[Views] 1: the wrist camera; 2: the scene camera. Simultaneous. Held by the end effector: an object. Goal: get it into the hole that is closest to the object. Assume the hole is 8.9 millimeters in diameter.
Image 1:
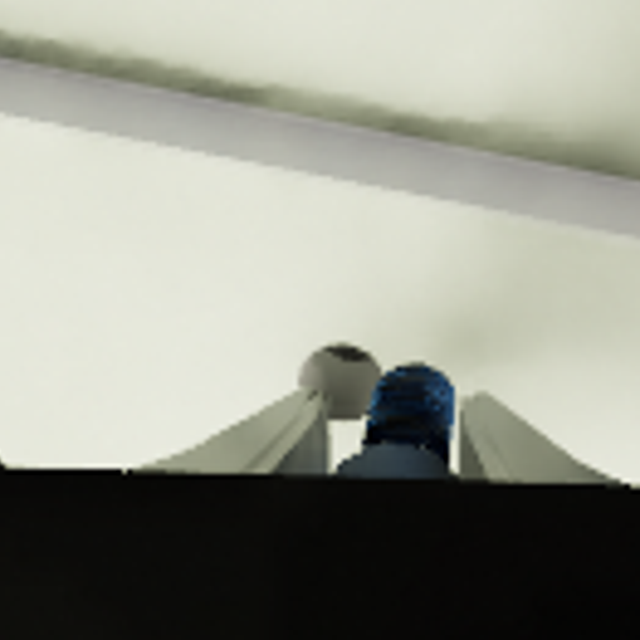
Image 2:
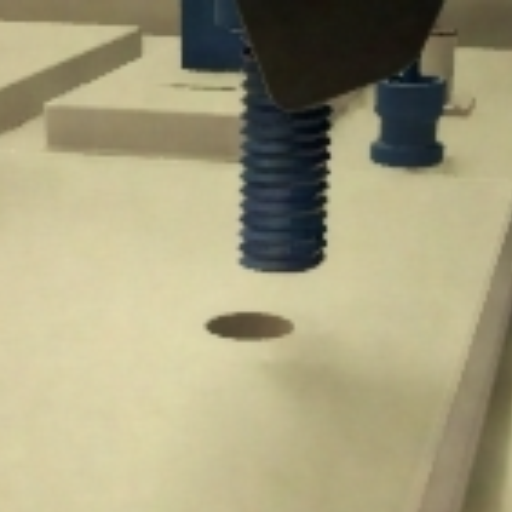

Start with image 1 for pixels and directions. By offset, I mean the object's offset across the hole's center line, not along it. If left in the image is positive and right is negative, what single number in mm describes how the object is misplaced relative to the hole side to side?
-8 mm

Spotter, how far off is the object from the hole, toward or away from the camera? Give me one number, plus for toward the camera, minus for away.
+5 mm

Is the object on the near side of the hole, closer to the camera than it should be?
Yes

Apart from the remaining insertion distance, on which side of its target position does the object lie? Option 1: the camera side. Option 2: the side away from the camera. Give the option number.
1
